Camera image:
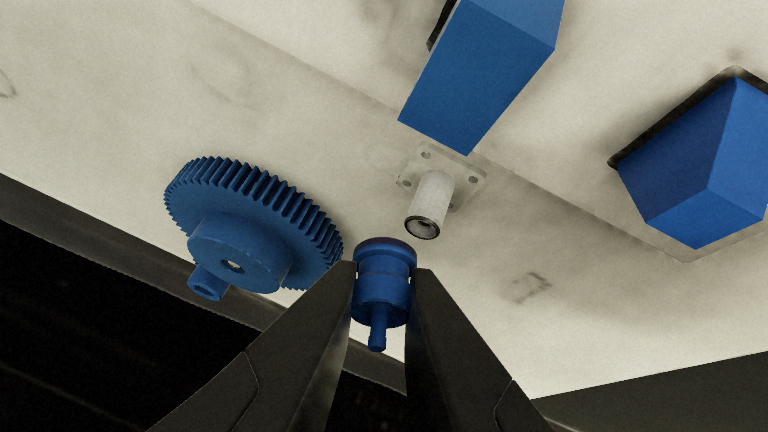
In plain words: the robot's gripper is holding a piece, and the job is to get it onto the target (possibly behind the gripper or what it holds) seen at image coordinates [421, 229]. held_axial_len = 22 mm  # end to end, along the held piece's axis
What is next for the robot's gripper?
Swing the piece's tail end 13.8° left and 5.1° to the far side, pivoting on its leading end. Shift the piece 5.5 mm right and 4.2 mm to the near side. Then guide it straight on.

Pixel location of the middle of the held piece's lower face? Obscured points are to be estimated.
x=385, y=254

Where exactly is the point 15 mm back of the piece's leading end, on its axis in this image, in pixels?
x=379, y=315

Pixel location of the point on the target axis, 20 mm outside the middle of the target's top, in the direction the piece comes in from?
x=393, y=307

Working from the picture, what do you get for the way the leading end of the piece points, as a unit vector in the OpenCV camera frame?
[0.08, -0.78, 0.62]

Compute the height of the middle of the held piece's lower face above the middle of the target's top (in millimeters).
7.0 mm

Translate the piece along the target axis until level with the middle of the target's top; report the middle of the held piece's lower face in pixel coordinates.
x=395, y=230

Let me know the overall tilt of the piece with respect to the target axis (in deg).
14.7°
